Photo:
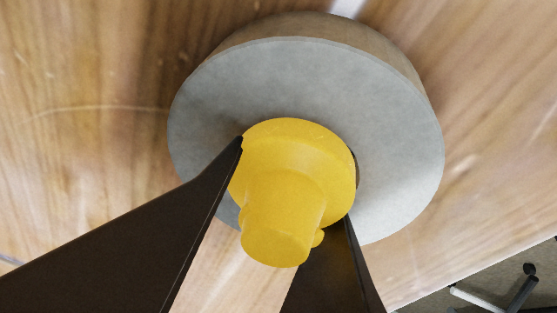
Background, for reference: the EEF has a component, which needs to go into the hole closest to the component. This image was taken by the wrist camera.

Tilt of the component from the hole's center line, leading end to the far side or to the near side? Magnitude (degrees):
0°

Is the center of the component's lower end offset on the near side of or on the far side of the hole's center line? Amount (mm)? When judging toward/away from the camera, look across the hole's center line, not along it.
4 mm to the near side
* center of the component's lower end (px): (292, 169)
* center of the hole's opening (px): (294, 174)
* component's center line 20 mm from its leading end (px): (281, 216)
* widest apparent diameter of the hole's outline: 127 px
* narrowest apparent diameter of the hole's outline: 91 px
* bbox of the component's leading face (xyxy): [234, 117, 355, 209]
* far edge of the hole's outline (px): (286, 213)
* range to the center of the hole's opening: 10.1 cm
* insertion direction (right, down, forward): [0.18, -0.63, 0.75]
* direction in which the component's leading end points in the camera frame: [0.19, -0.63, 0.75]
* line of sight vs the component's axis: 43°
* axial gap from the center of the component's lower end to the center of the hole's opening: 2 mm
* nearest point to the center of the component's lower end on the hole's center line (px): (294, 178)
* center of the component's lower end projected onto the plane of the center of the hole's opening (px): (293, 166)
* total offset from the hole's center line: 4 mm
